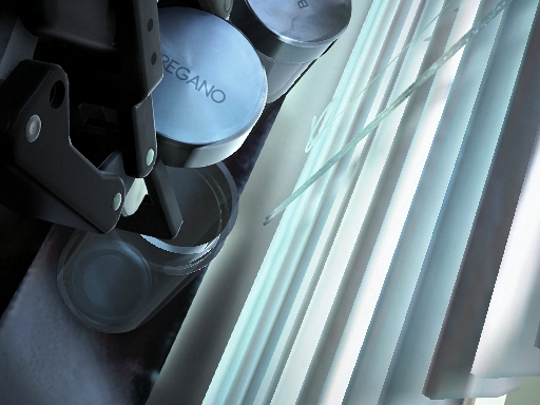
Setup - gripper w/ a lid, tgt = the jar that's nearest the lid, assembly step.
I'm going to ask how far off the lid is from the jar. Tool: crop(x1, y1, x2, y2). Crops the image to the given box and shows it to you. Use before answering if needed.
crop(0, 0, 330, 330)
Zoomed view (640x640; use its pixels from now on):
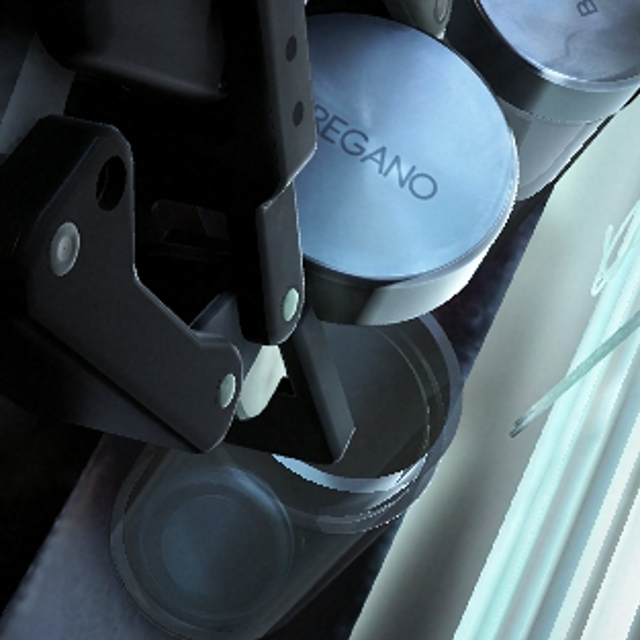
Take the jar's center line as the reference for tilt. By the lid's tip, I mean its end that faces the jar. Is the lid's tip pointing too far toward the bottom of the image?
Yes
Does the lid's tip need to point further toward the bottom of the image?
No
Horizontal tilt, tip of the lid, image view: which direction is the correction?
Left
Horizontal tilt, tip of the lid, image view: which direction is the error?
Right
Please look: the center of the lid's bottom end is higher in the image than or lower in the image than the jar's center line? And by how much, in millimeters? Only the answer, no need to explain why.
higher, 14 mm
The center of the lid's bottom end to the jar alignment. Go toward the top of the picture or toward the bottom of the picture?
down
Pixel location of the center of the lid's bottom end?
(345, 189)
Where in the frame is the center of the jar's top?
(350, 377)
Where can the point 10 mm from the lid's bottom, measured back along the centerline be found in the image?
(361, 153)
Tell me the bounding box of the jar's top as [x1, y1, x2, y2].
[233, 268, 462, 491]
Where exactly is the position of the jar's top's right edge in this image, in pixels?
(464, 396)
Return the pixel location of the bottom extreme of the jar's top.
(345, 492)
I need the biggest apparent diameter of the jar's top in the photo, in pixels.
243 px
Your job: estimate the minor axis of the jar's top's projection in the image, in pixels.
210 px
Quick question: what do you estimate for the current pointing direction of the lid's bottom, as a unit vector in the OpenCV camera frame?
[-0.30, 0.41, 0.86]
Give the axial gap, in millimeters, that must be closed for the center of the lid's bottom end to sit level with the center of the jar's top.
34 mm
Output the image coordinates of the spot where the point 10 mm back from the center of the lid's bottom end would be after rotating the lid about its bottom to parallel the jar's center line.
(367, 156)
